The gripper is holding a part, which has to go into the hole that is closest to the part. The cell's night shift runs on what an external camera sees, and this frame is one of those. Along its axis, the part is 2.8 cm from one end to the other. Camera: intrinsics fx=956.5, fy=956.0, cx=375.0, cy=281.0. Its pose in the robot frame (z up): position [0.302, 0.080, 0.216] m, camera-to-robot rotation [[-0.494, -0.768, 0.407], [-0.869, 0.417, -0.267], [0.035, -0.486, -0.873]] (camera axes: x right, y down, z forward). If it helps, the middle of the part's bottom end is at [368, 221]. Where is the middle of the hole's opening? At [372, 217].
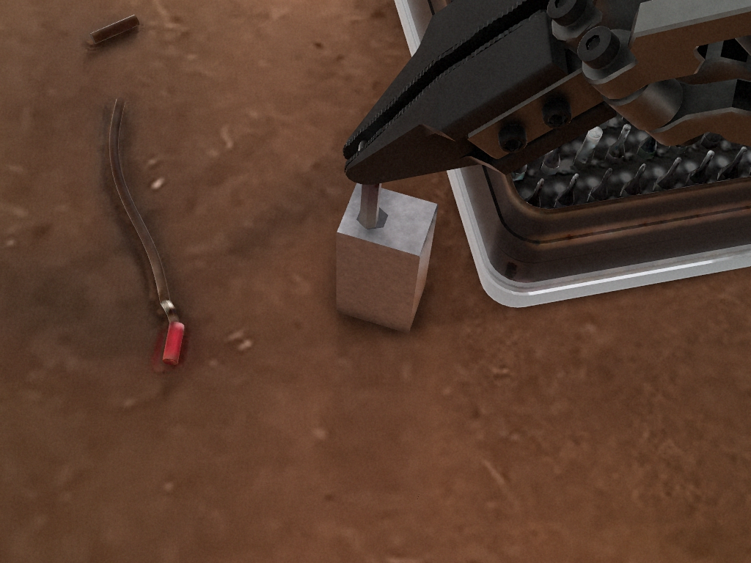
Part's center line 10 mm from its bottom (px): [370, 196]
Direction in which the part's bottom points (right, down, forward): [-0.05, 0.52, 0.86]
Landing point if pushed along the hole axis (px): [368, 225]
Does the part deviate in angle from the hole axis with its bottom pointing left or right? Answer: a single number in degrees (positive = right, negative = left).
-1
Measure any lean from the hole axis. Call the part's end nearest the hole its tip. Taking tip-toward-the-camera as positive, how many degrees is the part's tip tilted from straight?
2 degrees
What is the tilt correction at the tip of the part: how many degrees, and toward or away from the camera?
2° away from the camera
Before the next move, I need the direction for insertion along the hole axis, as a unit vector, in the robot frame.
[0.00, 0.00, -1.00]
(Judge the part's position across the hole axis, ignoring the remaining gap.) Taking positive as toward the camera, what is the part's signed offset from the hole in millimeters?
+2.3 mm
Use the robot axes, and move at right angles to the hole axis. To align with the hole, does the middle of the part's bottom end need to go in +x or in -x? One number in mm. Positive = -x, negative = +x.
-1.5
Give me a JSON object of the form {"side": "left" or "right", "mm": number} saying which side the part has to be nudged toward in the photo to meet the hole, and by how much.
{"side": "right", "mm": 0.9}
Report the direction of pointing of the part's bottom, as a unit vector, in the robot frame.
[-0.02, 0.03, -1.00]
